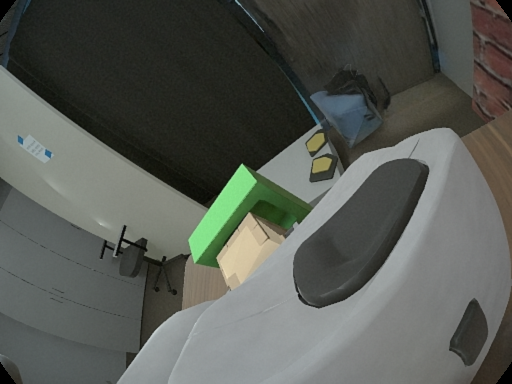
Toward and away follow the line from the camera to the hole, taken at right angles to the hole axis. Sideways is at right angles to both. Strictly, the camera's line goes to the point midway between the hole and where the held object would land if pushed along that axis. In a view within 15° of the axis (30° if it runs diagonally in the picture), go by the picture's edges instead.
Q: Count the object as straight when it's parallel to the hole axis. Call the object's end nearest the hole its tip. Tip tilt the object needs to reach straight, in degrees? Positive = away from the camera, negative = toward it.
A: -5.8°
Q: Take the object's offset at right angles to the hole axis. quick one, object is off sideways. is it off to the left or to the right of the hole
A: to the left
